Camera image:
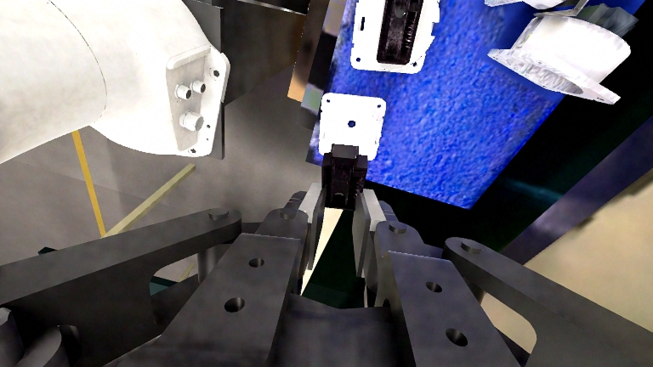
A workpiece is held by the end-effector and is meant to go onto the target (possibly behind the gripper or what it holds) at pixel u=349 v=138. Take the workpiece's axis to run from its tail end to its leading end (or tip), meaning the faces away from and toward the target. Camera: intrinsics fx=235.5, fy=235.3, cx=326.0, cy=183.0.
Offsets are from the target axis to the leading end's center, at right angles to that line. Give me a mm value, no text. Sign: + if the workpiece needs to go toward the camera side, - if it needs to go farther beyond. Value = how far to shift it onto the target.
-9
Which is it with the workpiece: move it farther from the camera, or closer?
Move it farther from the camera, 9 mm.
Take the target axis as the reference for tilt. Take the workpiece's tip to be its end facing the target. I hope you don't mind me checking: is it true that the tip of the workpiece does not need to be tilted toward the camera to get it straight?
Yes
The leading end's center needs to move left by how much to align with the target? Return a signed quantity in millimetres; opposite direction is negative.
-2
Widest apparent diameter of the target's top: 62 px
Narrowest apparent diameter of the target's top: 58 px
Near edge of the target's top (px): [351, 106]
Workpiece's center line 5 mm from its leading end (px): [342, 182]
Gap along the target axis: 61 mm
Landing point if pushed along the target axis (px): [347, 125]
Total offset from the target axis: 9 mm
